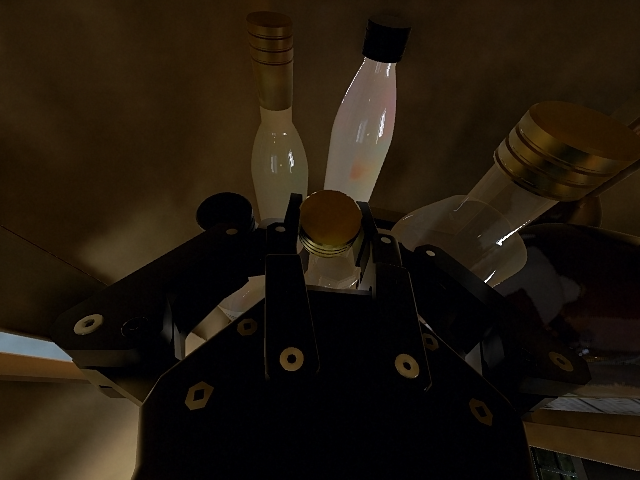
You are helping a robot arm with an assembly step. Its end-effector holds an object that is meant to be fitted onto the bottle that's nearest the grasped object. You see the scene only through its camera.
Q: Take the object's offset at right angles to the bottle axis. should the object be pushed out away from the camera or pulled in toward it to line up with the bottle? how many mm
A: pulled in toward the camera, 13.5 mm
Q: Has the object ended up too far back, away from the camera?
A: Yes
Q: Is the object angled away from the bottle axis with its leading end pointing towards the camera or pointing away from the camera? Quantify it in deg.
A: 10.6° away
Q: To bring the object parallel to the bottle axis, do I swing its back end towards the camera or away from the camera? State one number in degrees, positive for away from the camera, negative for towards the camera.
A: 10.6
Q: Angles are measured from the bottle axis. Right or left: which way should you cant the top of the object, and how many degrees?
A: Left, 2.9 degrees
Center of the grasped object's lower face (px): (326, 230)
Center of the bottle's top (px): (336, 259)
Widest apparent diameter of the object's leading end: 58 px
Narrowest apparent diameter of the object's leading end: 52 px
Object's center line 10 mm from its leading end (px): (329, 222)
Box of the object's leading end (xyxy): [297, 205, 355, 258]
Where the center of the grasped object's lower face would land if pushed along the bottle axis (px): (325, 236)
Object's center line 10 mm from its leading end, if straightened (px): (328, 220)
